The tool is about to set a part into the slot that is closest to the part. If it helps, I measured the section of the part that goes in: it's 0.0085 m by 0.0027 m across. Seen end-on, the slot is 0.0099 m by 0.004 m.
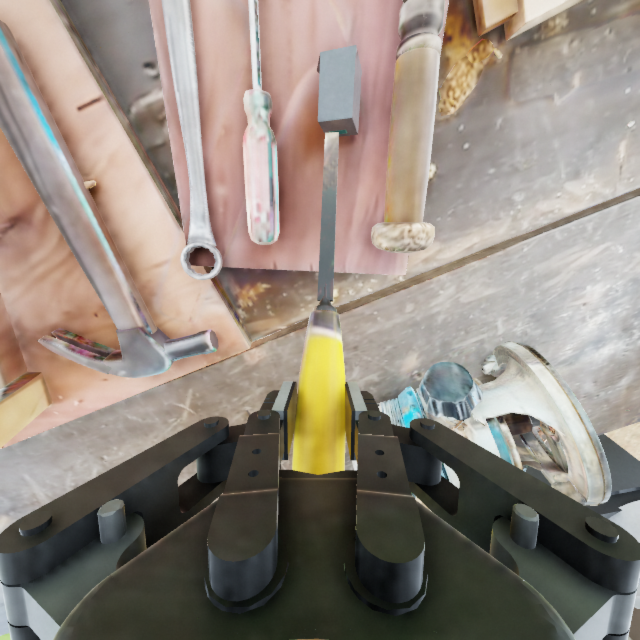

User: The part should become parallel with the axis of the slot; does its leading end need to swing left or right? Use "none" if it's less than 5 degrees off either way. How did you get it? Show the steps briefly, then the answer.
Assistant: Leading end at [332, 132]
50 mm back along its center line: [329, 205]
If it were straight, that would be at [328, 216]
The difference has a component of 0.5 px right
At about 1.61 px/mm, that's 0.5 / 1.61 = 0.3 mm
Its rear end leans asin(0.3 / 50) = 0° that way
Final answer: none
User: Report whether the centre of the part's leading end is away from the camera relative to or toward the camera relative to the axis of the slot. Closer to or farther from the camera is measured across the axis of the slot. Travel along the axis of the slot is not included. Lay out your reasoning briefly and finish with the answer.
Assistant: Leading end at [332, 132], slot at [338, 132]
Gap along the axis ≈ 4.1 mm
Pushed straight in, it lands at [332, 125]
Its miss has a component of 6.5 px toward the camera
Scale that way ≈ 0.83 px/mm
Offset = 6.5 / 0.83 = 7.8 mm
Final answer: Toward
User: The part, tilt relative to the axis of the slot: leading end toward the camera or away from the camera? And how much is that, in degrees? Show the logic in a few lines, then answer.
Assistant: If it were straight, the part would be seen about 65° from end-on
It's seen about 46° from end-on
Its rear end leans 65 - 46 = 19° toward the camera, so its leading end points away from the camera
Final answer: 19 degrees away
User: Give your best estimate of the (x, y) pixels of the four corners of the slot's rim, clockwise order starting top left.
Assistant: [330, 131], [345, 129], [346, 133], [331, 134]
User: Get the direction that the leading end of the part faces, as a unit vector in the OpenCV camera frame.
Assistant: [0.04, -0.98, 0.18]
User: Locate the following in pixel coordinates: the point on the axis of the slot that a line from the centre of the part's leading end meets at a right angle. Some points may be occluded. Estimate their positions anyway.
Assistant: [337, 139]
